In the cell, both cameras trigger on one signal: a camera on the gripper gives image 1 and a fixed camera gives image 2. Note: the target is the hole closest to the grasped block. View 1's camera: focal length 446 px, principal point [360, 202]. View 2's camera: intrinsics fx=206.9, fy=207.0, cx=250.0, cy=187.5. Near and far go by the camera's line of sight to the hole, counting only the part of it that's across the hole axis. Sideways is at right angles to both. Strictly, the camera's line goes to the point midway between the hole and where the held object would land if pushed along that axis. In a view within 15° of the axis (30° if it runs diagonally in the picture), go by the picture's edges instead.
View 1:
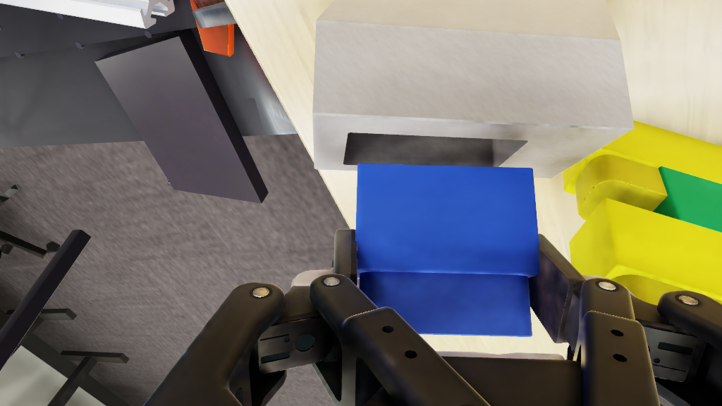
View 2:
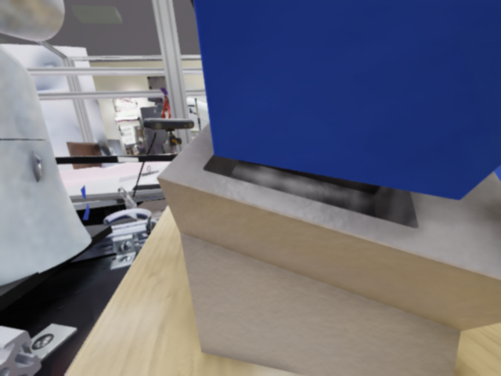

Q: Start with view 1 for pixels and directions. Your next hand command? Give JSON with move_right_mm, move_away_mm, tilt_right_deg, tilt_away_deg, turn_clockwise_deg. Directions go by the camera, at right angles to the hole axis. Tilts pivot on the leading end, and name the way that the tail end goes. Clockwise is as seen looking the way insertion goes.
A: {"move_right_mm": -3.2, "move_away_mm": -2.4, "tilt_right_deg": 1, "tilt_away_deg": 1, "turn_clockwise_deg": 5}
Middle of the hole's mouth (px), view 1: [428, 153]
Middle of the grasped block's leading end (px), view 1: [438, 179]
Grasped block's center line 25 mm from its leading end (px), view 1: [439, 242]
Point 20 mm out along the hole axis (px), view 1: [430, 202]
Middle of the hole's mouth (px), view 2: [307, 162]
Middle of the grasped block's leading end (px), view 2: [326, 143]
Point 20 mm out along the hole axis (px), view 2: [324, 108]
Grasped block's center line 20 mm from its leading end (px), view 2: [349, 73]
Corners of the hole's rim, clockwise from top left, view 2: [239, 121], [401, 155], [419, 229], [201, 169]
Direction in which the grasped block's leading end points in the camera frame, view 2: [-0.02, 0.69, 0.72]
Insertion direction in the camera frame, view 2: [-0.03, 0.68, 0.74]
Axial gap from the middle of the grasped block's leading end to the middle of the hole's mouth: 10 mm
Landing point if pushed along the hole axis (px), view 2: [317, 167]
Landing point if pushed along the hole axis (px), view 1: [437, 155]

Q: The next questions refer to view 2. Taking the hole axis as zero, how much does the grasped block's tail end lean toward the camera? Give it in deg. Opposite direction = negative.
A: -1
